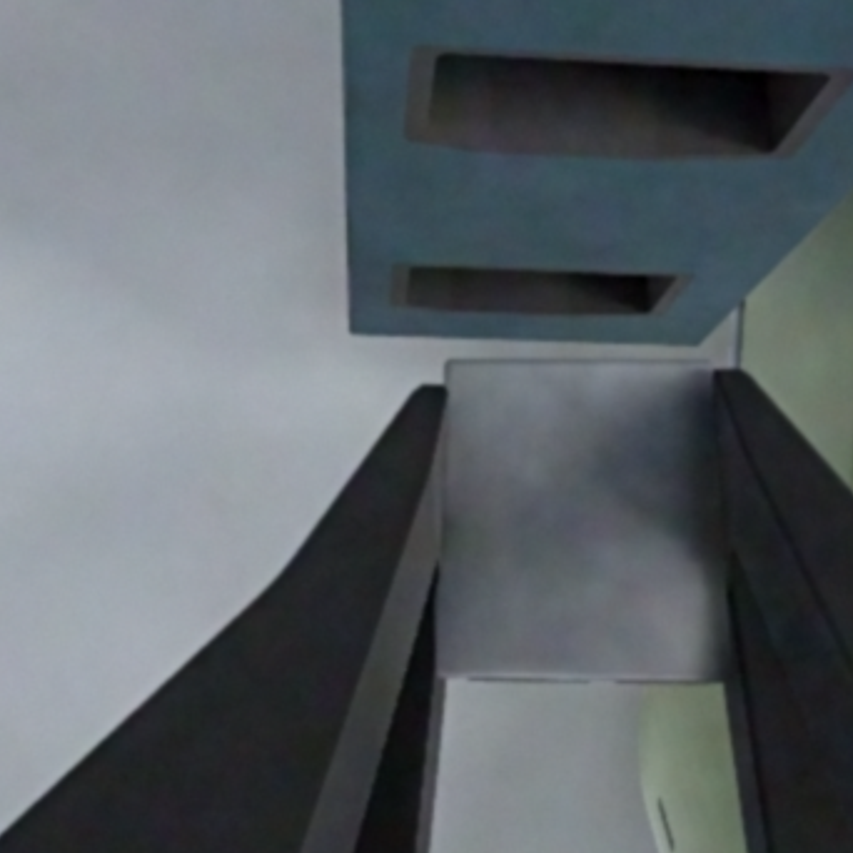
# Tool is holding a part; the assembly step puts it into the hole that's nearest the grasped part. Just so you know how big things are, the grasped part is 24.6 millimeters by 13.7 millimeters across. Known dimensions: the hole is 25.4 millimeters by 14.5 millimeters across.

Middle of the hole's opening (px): [535, 293]
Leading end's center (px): [578, 373]
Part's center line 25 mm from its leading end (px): [583, 674]
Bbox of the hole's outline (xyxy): [404, 265, 678, 317]
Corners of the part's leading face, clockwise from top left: [443, 356], [716, 357], [701, 389], [454, 388]
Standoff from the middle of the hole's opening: 8.0 mm
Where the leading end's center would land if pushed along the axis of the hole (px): [576, 291]
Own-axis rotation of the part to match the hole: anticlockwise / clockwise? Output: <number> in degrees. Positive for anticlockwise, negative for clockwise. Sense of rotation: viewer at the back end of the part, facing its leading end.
-9
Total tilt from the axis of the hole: 1 degree
